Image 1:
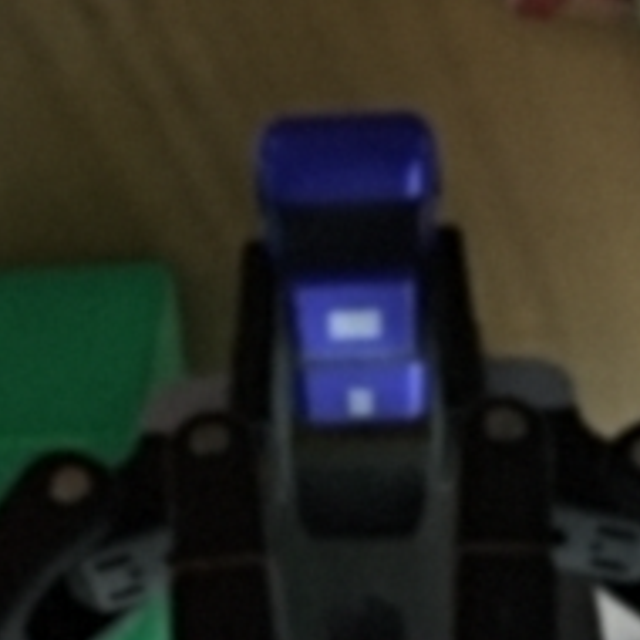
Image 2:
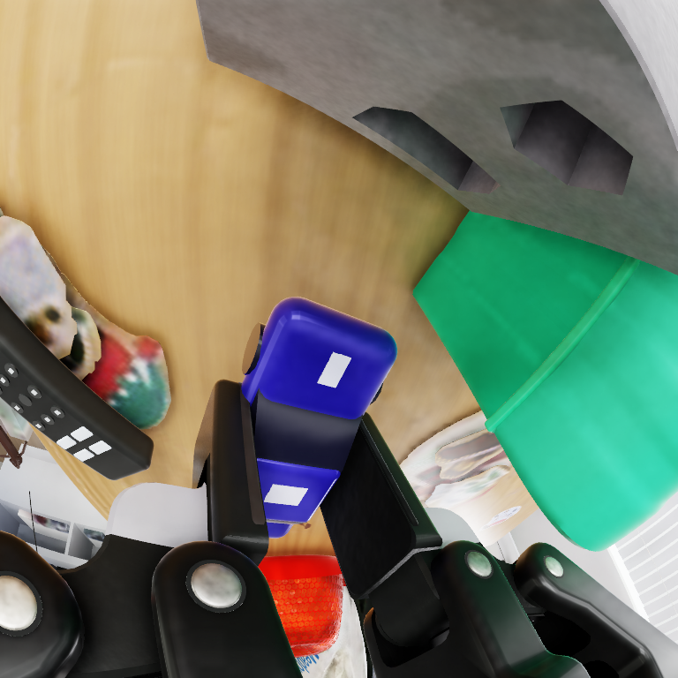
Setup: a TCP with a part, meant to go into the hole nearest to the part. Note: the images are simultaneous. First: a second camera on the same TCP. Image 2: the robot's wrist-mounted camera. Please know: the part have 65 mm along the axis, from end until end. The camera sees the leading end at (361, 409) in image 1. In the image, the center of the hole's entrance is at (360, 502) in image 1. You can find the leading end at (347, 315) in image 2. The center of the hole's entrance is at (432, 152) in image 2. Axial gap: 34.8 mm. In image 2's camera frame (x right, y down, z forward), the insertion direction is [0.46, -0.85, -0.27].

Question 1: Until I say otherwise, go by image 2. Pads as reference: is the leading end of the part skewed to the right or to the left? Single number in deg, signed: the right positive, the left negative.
0
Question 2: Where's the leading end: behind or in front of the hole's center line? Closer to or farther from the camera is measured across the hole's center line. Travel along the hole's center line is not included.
in front
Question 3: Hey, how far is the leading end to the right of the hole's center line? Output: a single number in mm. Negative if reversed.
0.5
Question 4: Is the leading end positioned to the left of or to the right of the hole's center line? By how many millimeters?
0.5 mm right
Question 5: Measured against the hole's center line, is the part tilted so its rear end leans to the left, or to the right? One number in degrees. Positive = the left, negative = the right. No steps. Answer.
-1
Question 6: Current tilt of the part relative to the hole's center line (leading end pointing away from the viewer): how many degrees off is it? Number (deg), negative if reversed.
-1
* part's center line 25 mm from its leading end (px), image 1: (356, 315)
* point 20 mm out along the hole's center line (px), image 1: (358, 445)
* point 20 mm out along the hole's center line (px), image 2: (383, 242)
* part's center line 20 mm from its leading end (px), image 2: (303, 402)
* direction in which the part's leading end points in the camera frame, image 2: [0.44, -0.85, -0.28]
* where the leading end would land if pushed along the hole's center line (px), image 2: (437, 149)
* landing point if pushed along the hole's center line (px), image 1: (364, 513)
